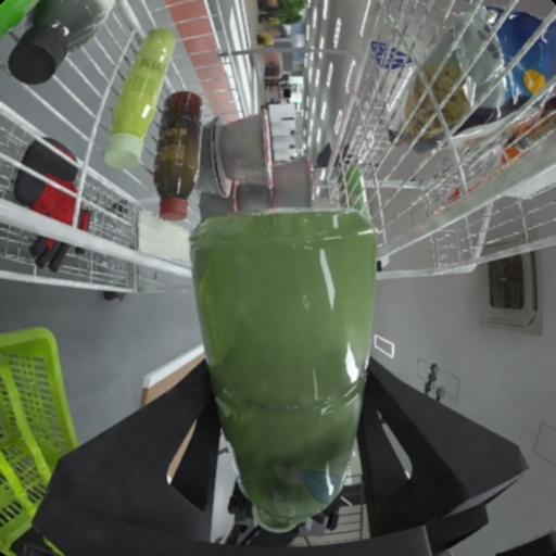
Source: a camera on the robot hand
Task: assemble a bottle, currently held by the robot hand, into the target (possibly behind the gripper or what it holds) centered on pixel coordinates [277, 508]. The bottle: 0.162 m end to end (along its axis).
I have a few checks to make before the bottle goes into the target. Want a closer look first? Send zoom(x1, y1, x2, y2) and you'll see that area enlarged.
zoom(220, 386, 390, 556)
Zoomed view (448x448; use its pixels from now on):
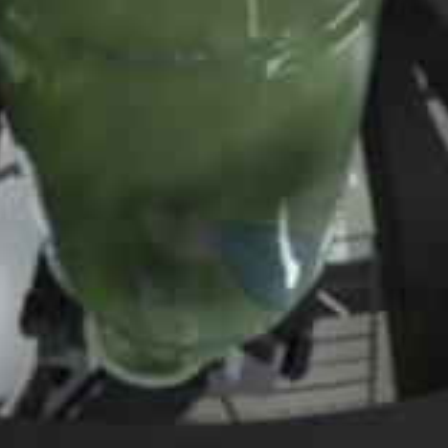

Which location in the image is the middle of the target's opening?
(152, 323)

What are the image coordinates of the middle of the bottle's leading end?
(191, 319)

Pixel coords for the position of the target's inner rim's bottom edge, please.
(152, 377)

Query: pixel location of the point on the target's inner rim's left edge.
(91, 322)

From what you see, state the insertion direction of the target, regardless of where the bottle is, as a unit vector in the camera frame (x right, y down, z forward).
[0.06, 0.86, 0.51]

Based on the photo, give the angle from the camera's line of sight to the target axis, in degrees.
11°

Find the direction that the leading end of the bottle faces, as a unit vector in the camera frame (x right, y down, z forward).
[0.05, 0.96, 0.28]

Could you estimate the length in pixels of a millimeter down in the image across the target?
3.7

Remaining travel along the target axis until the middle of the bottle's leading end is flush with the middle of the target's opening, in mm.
Unclear when looking along the axis: about 0 to 14 mm. A look from the side would settle it.

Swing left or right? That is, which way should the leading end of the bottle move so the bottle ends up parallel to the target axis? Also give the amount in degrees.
0°

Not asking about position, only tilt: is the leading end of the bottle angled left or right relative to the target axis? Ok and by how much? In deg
0°

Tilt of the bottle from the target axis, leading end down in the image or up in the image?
down

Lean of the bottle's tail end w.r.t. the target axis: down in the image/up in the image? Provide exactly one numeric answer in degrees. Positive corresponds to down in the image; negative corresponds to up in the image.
-14

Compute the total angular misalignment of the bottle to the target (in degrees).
14°
